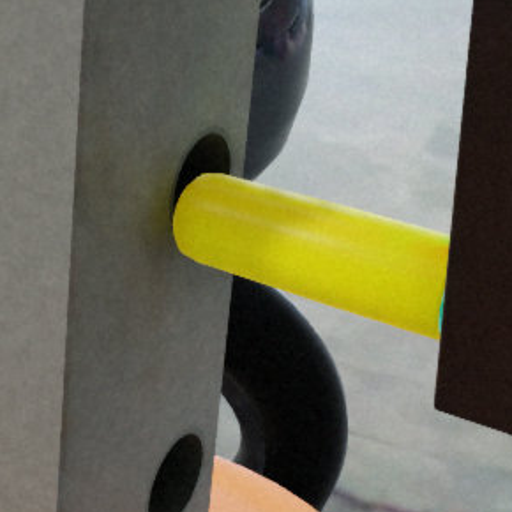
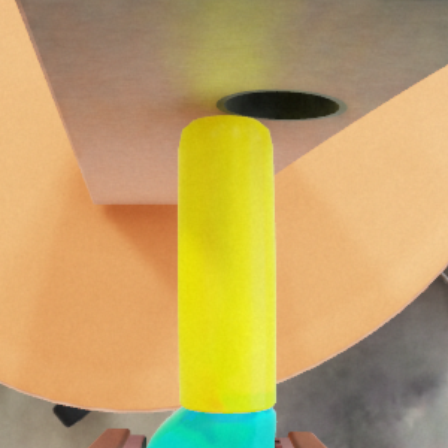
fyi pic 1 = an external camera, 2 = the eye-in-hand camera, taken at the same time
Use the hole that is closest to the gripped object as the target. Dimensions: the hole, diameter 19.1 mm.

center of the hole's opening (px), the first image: (202, 185)
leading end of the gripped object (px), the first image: (186, 210)
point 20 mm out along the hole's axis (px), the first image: (303, 214)
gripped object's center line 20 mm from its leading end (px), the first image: (291, 241)
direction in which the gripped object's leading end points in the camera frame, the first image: [-0.91, -0.25, 0.32]
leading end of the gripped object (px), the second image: (225, 118)
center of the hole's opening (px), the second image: (281, 106)
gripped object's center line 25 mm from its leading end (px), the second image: (226, 263)
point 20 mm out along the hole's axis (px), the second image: (280, 220)
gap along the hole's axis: 2.5 mm
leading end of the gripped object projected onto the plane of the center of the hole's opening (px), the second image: (225, 105)
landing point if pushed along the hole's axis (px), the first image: (174, 207)
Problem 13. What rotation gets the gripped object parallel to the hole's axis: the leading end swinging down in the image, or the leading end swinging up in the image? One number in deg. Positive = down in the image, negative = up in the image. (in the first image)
0
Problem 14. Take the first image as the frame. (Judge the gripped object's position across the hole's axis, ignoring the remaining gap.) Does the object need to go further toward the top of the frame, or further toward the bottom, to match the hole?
Further toward the top
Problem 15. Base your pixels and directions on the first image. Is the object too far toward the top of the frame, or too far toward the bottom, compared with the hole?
Too far toward the bottom
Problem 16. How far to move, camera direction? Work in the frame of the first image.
7.8 mm away from the camera.
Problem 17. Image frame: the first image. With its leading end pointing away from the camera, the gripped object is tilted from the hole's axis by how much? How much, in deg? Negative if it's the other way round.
-1
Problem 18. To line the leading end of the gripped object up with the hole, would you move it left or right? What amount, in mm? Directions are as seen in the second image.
9.3 mm right
